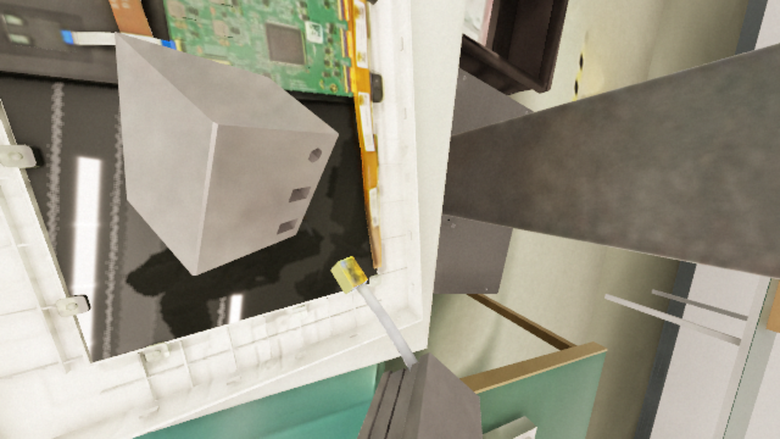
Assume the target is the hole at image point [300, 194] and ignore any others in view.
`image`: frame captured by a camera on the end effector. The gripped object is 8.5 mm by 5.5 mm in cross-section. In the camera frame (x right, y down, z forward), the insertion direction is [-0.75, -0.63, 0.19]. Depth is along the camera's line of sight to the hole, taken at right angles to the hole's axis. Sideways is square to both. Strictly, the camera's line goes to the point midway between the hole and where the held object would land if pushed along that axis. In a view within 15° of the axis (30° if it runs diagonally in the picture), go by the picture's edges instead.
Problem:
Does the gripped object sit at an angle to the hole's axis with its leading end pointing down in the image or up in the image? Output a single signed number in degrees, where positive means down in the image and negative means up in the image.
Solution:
-14
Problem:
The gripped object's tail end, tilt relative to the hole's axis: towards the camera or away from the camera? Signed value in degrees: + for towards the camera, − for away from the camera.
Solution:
1
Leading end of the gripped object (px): x=341, y=262
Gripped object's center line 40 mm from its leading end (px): x=401, y=358
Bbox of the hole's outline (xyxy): [288, 186, 311, 202]
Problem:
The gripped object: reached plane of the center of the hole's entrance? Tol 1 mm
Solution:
No
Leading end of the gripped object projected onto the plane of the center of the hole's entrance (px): x=286, y=210
